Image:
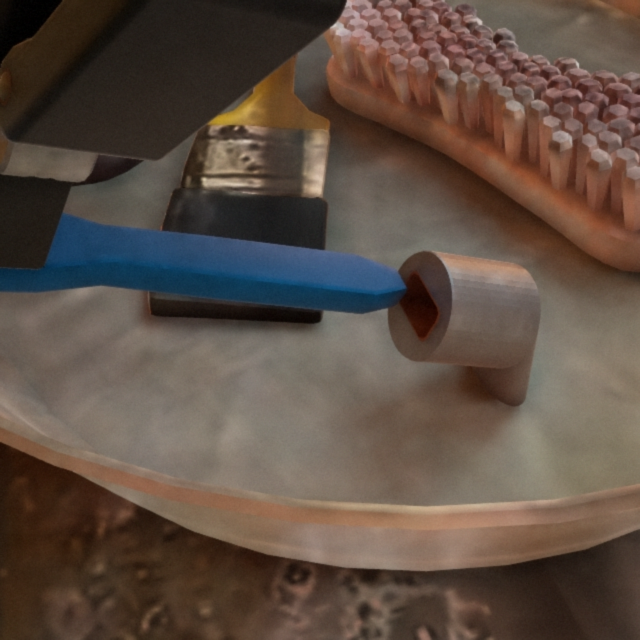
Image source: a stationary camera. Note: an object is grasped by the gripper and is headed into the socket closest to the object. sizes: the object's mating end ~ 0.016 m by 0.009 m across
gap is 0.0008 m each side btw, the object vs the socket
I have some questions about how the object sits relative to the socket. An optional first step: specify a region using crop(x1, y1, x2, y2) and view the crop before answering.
crop(220, 120, 550, 450)
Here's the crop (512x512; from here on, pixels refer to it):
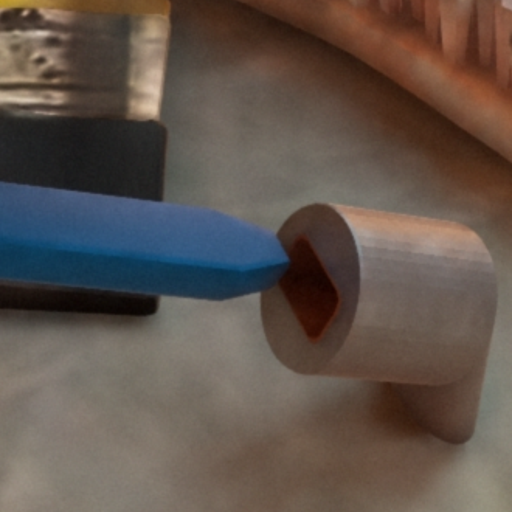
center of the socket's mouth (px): [307, 288]
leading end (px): [271, 261]
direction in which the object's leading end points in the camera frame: [0.79, 0.07, 0.60]
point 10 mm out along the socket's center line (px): [260, 282]
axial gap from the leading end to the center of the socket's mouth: 2.1 mm
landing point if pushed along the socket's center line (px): [281, 262]
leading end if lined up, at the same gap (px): [297, 287]

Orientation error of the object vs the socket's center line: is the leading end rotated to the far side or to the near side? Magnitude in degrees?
7.1° to the far side

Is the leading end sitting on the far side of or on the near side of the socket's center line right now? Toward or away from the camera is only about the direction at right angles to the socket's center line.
far side

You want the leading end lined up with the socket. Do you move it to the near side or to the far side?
near side

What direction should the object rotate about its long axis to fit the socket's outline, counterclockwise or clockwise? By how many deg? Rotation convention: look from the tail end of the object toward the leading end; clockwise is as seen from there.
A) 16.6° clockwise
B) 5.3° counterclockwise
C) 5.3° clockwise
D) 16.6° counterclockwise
B
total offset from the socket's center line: 9.8 mm
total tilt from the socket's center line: 7.1°
